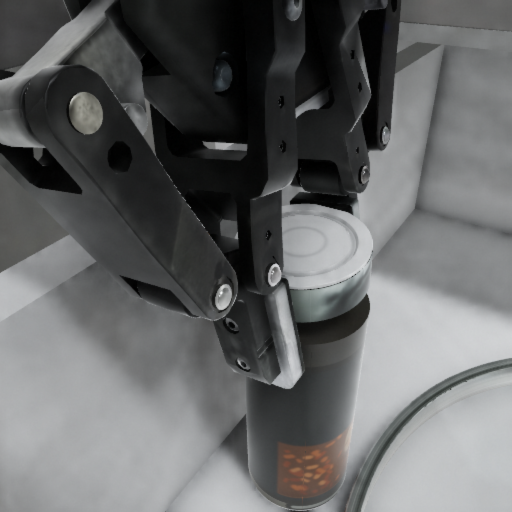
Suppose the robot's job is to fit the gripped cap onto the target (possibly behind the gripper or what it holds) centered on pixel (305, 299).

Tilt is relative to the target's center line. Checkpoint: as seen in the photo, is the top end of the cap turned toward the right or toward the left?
left
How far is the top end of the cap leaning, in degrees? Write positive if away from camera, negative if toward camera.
-4°
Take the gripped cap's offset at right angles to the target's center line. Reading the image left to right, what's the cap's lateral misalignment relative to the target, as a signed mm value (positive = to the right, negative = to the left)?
-1.0 mm
